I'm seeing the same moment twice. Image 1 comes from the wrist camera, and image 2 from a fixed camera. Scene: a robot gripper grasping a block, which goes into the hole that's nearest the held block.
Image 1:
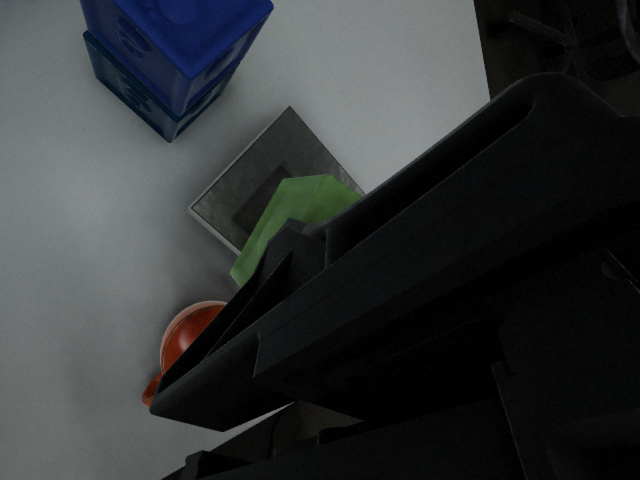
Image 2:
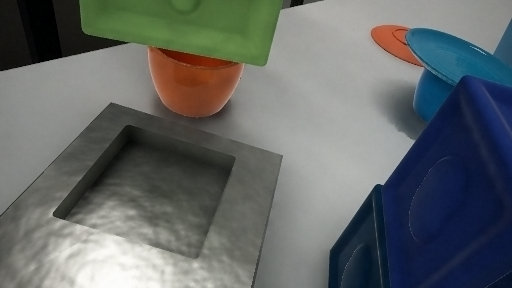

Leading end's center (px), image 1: (300, 249)
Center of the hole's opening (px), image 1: (286, 215)
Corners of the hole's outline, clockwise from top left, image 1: (284, 158), (335, 213), (289, 271), (230, 218)
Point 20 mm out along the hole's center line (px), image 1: (298, 214)
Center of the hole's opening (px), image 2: (157, 182)
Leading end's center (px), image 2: (188, 25)
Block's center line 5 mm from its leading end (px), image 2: (189, 11)
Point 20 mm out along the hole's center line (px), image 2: (157, 148)
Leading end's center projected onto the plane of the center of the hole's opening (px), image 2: (179, 142)
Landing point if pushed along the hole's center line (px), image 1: (263, 244)
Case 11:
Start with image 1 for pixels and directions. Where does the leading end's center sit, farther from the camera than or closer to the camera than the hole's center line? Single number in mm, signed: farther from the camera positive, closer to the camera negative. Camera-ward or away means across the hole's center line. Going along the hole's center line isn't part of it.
-16.9
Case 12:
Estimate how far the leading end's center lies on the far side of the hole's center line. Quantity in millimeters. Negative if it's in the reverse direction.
-16.9
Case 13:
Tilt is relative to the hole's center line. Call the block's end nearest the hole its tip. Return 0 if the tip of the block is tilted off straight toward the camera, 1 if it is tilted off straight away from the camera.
1
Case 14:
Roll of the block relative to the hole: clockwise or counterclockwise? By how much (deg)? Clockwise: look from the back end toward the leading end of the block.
Counterclockwise, 13.5°
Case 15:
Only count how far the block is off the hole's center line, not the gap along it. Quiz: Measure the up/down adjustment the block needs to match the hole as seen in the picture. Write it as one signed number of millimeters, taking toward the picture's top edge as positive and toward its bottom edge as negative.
+19.9 mm
